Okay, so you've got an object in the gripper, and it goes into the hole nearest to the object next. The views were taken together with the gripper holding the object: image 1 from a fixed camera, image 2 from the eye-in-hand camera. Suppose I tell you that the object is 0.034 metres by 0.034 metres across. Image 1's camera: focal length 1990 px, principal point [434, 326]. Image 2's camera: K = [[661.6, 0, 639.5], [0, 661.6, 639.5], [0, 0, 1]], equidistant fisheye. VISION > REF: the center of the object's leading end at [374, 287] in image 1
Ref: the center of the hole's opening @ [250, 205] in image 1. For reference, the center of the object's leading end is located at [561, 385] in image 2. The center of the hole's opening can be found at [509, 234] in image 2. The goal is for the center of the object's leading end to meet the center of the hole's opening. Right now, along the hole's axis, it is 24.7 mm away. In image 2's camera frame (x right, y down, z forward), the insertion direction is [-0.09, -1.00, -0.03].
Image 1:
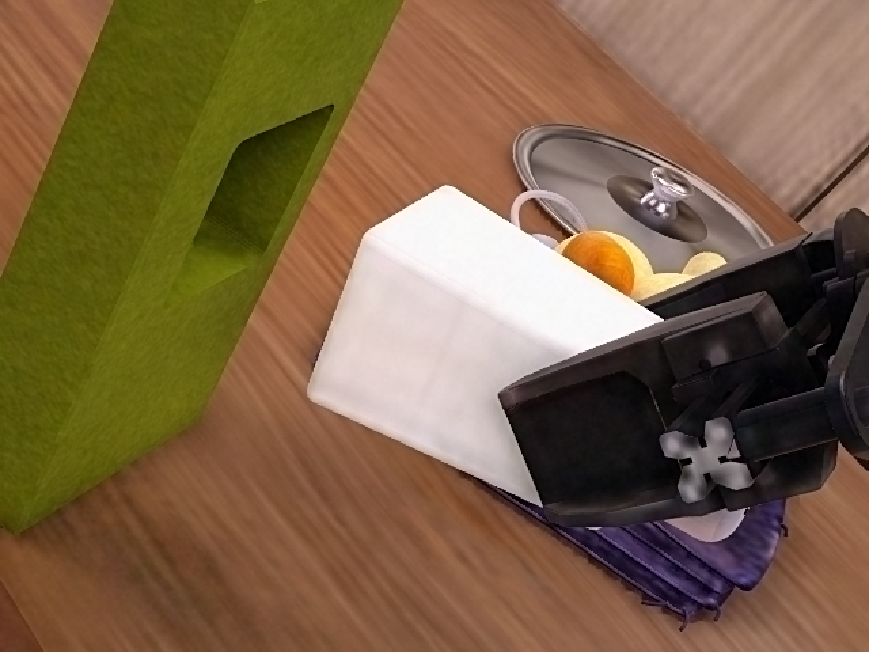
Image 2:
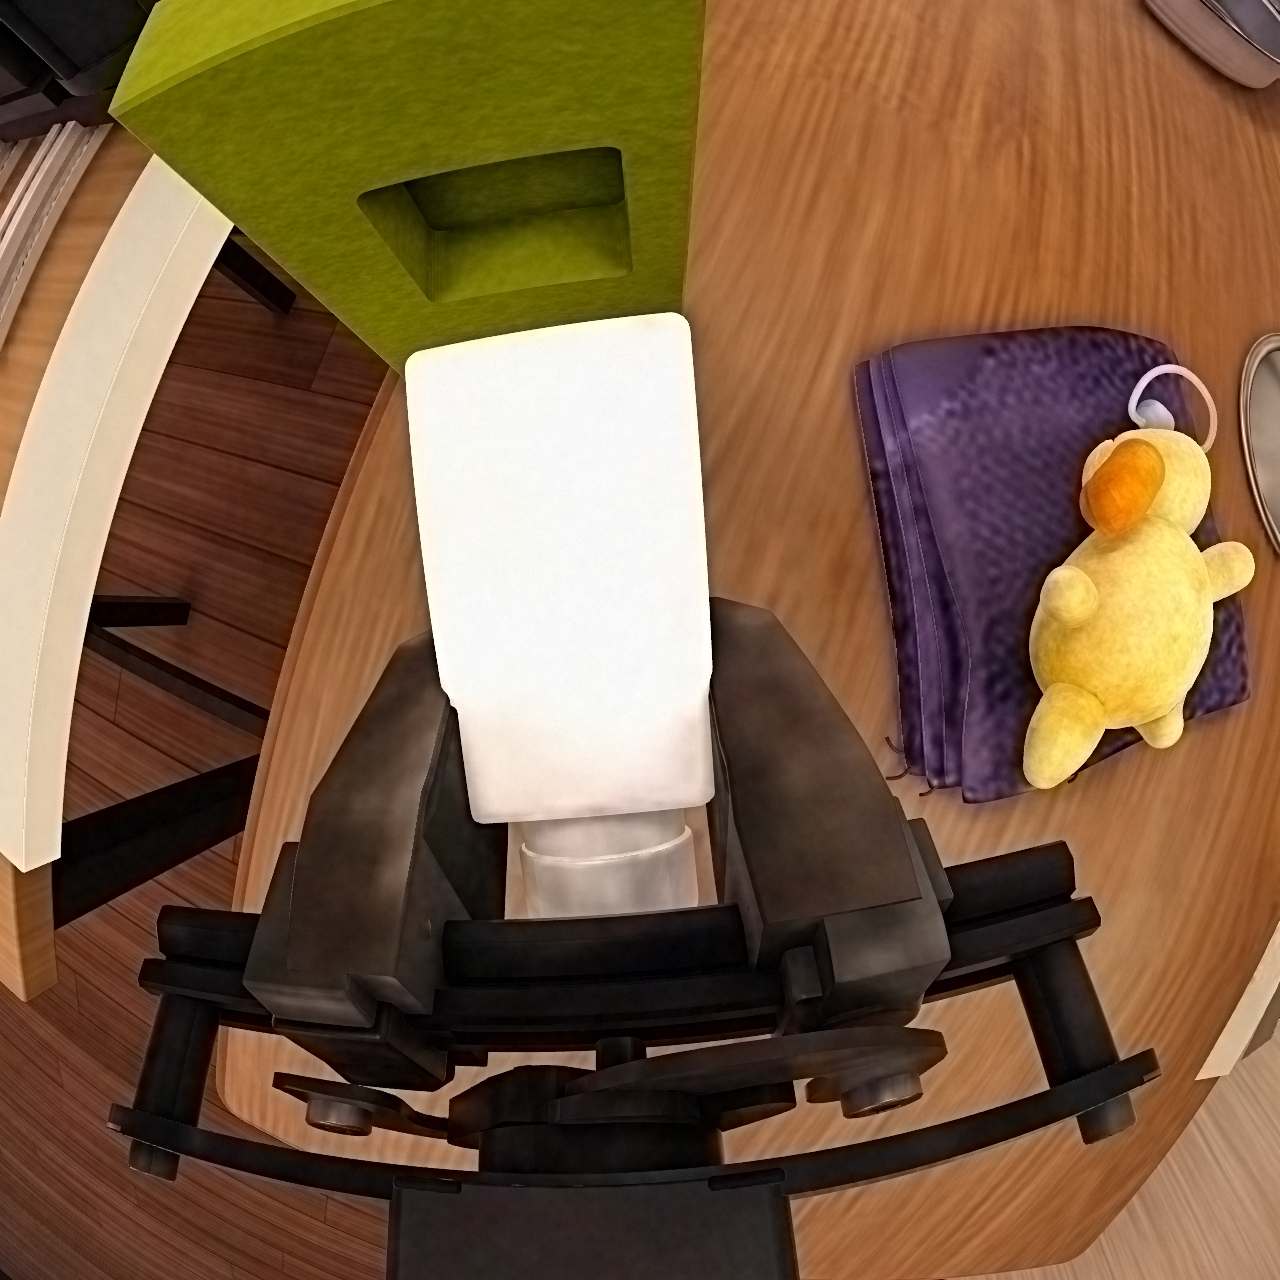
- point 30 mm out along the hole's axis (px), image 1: [389, 301]
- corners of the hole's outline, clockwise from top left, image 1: [238, 142], [337, 101], [261, 260], [159, 313]
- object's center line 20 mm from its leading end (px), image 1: [473, 340]
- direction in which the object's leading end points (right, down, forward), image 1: [-0.85, -0.46, 0.24]
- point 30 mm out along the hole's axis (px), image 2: [517, 420]
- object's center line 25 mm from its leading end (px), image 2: [576, 560]
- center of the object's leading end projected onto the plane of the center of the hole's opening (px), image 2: [552, 237]
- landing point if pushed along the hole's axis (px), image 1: [261, 209]

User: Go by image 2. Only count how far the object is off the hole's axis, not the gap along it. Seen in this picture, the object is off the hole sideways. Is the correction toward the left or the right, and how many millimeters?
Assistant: Toward the left, 6 mm

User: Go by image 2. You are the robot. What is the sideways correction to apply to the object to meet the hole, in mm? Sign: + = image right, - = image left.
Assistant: -6 mm

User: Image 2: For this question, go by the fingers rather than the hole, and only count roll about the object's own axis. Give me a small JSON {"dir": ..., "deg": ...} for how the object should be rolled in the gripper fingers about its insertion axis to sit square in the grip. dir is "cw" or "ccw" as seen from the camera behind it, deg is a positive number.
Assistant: {"dir": "cw", "deg": 2}

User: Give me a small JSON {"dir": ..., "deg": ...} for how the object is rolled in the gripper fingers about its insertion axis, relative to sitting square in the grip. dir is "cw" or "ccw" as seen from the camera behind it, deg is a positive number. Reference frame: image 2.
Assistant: {"dir": "ccw", "deg": 2}

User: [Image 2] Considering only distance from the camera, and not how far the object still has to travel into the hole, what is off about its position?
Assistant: It is too far from the camera

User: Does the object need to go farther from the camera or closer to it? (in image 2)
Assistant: Closer to the camera, by 2 mm.

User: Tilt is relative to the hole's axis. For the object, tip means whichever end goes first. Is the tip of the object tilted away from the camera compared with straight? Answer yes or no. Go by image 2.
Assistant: yes

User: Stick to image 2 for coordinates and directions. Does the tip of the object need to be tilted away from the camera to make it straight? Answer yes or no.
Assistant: no

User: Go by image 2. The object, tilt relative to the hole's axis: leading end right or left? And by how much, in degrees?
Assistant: 0°

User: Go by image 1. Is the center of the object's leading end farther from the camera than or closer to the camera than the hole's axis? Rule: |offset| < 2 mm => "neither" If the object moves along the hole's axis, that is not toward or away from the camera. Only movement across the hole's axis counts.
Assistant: farther

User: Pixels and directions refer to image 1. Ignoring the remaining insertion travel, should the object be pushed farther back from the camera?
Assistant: No.

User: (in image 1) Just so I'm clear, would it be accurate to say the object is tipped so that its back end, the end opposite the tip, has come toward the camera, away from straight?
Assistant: Yes

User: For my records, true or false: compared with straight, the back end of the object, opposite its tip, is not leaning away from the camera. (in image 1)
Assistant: True
